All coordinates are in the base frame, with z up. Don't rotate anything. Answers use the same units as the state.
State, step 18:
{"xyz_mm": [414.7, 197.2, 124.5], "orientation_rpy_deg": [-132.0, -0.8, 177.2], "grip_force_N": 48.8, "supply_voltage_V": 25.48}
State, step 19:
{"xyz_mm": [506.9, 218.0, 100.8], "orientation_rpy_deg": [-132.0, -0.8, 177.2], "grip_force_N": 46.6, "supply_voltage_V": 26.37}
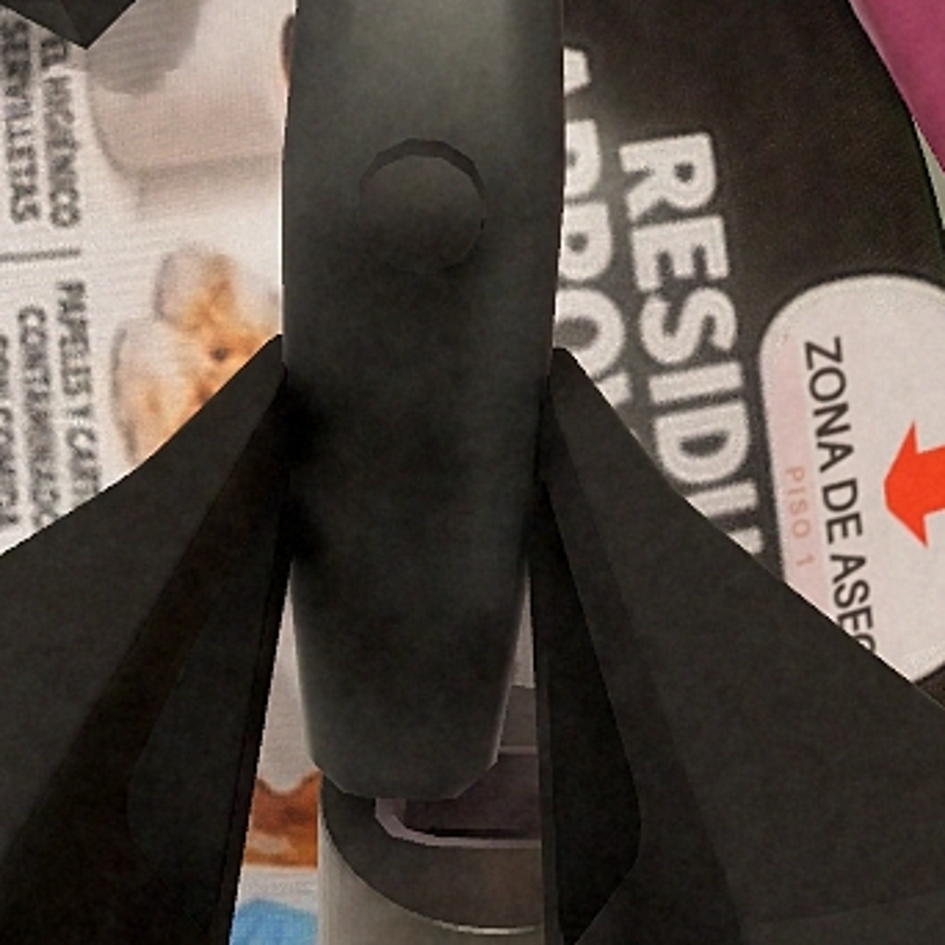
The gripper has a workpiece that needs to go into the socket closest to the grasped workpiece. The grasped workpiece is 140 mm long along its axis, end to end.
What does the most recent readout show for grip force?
46.6 N
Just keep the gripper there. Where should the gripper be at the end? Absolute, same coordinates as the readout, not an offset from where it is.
[506.9, 218.0, 100.8]
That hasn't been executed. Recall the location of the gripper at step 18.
[414.7, 197.2, 124.5]
